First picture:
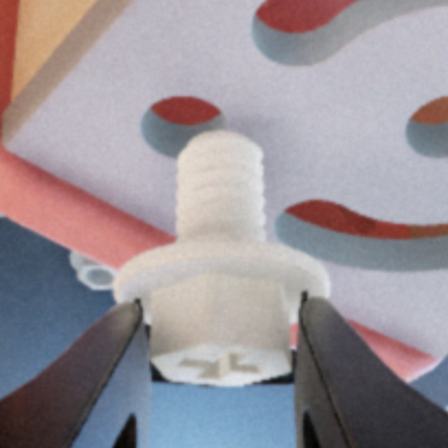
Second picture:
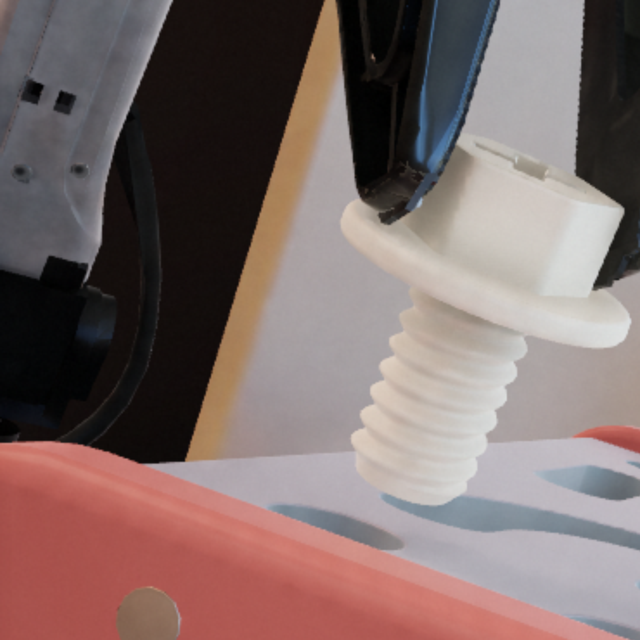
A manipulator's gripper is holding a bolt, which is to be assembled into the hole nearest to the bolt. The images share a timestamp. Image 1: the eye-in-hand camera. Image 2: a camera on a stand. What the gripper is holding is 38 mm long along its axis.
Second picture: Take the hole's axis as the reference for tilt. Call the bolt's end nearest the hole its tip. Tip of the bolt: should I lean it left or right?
Right.
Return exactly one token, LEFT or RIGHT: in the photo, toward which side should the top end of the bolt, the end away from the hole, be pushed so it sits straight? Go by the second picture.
LEFT
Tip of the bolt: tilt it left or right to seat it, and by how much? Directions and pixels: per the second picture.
Right by 4°
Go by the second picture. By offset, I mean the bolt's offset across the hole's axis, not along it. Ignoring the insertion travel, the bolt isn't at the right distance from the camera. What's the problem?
It's too far from the camera.
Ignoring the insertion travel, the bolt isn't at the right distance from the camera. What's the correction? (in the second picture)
Bring it closer to the camera.
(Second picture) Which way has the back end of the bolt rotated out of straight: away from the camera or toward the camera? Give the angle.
Toward the camera, 11°
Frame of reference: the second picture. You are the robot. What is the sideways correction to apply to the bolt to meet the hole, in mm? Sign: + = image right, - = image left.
-6 mm
